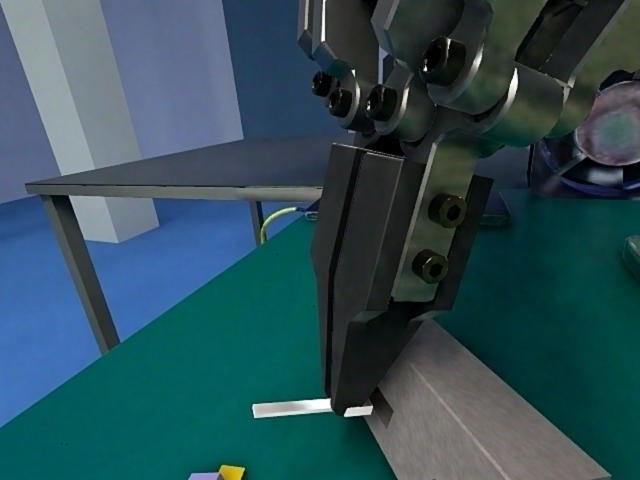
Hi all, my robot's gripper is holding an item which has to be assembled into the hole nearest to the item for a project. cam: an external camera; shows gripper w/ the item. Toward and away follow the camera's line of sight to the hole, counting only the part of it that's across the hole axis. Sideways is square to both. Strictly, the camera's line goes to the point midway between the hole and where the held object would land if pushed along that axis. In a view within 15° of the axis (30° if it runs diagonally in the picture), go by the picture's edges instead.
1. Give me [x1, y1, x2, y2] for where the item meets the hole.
[260, 280, 460, 480]
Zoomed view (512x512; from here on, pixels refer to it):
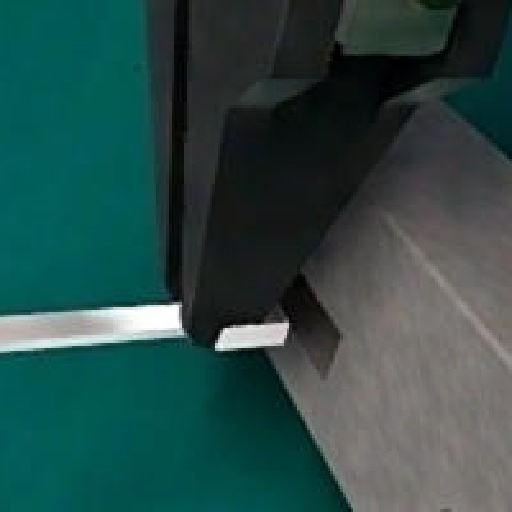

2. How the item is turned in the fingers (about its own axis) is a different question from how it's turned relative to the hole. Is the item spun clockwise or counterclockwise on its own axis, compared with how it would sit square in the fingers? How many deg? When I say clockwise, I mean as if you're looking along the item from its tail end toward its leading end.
0°

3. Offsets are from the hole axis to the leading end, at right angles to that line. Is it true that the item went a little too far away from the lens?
No

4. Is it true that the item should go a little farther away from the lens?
Yes

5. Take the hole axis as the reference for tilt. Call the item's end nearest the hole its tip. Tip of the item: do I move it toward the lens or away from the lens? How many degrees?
Away from the lens, 2°

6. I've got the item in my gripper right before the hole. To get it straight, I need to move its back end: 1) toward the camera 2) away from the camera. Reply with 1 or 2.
1

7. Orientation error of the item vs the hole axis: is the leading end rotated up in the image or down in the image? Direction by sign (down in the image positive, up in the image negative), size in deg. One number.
-2

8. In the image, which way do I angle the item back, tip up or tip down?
Tip down

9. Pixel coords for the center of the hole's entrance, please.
(308, 320)

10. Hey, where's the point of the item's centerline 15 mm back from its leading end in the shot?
(126, 317)

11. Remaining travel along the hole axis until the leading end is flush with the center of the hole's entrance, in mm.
5.1 mm

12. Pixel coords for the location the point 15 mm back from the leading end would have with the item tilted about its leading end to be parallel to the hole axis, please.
(128, 310)

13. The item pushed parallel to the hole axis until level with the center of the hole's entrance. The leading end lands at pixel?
(314, 305)

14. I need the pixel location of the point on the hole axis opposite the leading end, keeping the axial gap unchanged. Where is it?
(264, 321)
